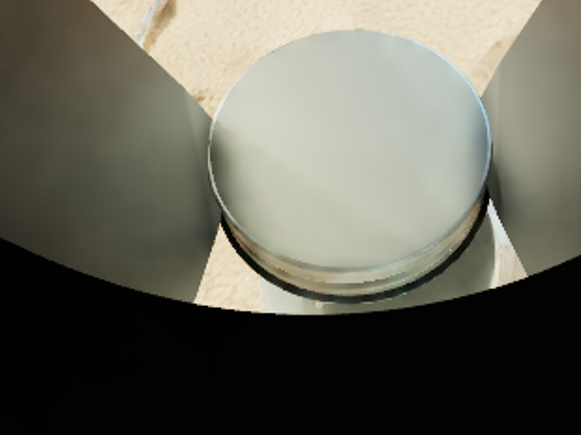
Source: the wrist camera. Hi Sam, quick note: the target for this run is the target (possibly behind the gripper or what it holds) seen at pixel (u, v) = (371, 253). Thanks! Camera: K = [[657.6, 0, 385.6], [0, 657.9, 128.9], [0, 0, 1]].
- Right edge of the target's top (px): (495, 240)
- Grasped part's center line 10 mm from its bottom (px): (349, 136)
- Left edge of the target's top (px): (258, 264)
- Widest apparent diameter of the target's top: 250 px
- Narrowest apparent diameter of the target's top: 223 px
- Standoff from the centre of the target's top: 6.2 mm
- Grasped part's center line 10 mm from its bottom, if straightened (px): (331, 139)
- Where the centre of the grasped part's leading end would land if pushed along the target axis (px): (364, 186)
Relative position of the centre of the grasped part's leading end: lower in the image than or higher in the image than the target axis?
Higher
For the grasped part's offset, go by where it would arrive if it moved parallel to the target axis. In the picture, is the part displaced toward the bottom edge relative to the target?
No
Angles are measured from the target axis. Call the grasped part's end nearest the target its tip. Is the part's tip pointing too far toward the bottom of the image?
Yes
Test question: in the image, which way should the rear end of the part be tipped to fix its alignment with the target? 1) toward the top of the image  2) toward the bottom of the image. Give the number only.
2
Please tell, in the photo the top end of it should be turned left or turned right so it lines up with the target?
left
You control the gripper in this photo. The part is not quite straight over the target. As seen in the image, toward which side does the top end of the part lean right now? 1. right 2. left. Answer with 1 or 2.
1
